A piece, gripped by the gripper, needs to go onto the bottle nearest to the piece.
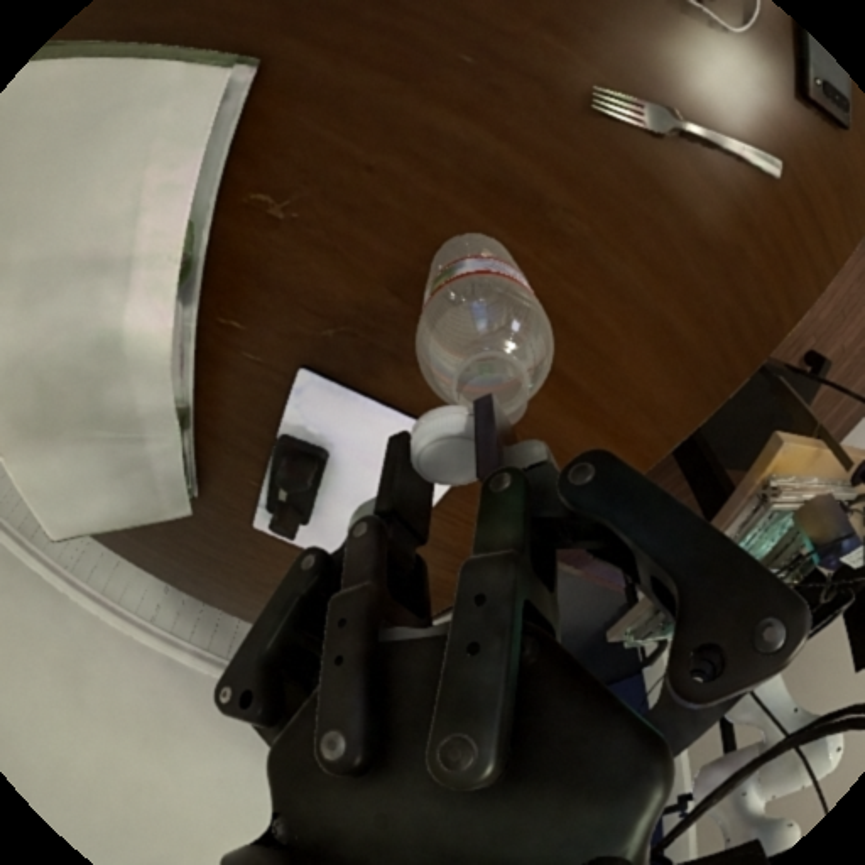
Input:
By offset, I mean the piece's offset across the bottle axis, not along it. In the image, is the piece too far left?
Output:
Yes

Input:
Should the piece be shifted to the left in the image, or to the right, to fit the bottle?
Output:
It should be shifted to the right.

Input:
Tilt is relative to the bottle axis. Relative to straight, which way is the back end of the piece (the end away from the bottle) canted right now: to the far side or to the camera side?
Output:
Far side

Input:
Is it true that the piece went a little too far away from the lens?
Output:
Yes

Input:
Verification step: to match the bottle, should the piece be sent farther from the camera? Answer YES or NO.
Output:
NO
